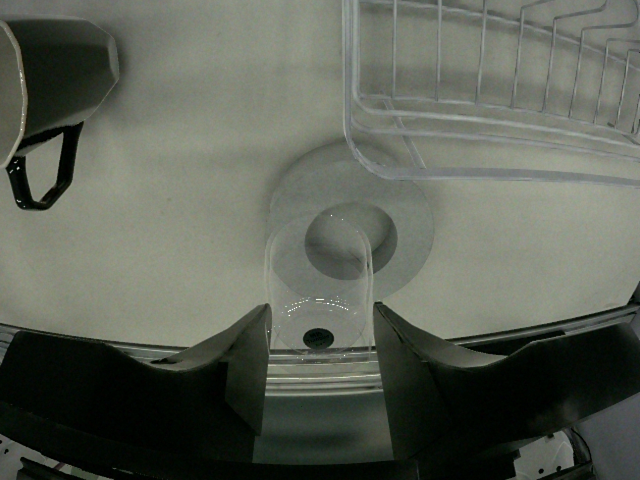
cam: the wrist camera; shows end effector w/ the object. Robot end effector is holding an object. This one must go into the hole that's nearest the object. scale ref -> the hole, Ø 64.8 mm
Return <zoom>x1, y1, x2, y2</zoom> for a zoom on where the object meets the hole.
<zoom>130, 130, 460, 460</zoom>
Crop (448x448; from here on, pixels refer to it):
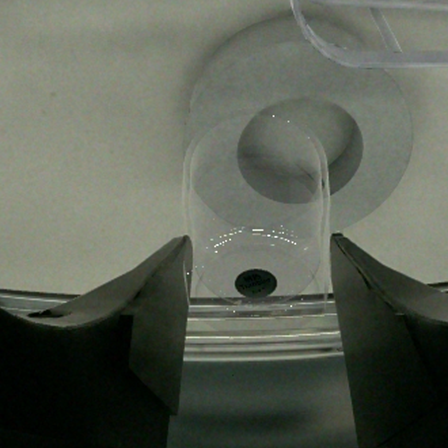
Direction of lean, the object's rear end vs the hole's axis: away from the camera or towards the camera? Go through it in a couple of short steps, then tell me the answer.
If it were straight, the object would be seen about 36° from end-on
It's seen about 32° from end-on
Its rear end leans 36 - 32 = 4° towards the camera, so its leading end points away from the camera
Answer: towards
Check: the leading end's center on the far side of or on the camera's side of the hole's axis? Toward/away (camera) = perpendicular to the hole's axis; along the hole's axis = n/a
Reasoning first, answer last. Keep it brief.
Leading end at (255, 174), hole at (300, 154)
Gap along the axis ≈ 28.1 mm
Pushed straight in, it lands at (254, 141)
Its miss has a component of 19.1 px towards the camera
Scale that way ≈ 1.69 px/mm
Offset = 19.1 / 1.69 = 11.3 mm
Answer: camera's side
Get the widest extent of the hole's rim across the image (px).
127 px
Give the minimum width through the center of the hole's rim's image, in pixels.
106 px
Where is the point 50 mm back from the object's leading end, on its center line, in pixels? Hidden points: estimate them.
(256, 249)
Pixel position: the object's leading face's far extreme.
(264, 230)
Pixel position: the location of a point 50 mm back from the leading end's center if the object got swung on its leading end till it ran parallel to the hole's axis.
(258, 256)
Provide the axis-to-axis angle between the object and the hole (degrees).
4°
